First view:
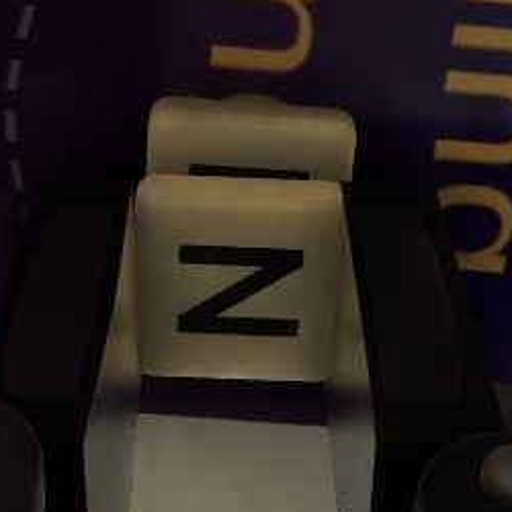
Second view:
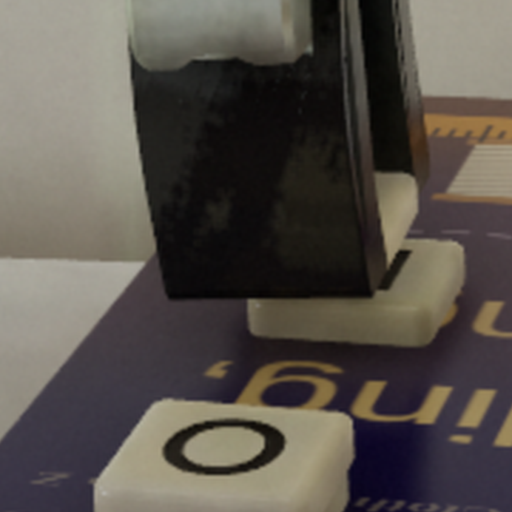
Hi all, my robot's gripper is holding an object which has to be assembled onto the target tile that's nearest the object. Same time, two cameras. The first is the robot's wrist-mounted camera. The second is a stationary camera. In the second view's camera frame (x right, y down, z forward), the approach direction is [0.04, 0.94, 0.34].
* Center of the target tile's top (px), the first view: (246, 213)
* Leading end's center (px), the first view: (239, 271)
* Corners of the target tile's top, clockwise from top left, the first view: (147, 107), (360, 123), (336, 311), (139, 298)
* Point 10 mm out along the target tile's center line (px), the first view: (246, 258)
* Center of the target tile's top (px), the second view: (357, 267)
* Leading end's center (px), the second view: (312, 239)
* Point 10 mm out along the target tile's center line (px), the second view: (353, 177)
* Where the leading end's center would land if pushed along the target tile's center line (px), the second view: (313, 264)
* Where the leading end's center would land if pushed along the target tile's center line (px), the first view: (239, 259)
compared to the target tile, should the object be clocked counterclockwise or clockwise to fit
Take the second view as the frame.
clockwise
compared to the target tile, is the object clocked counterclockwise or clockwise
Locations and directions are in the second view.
counterclockwise
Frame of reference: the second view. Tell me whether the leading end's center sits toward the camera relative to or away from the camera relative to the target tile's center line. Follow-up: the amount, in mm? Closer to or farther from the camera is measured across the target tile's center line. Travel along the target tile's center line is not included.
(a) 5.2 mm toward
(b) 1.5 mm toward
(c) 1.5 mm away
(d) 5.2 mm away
c
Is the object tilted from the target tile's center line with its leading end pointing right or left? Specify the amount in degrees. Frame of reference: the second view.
0°
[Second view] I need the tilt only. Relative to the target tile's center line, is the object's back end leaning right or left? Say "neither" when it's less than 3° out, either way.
neither
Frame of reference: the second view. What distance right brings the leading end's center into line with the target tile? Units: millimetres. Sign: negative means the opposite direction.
4.5
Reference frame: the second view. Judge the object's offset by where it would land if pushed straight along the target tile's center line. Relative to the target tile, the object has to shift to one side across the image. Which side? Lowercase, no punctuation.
right
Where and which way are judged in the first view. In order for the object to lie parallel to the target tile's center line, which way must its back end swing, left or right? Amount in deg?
0°
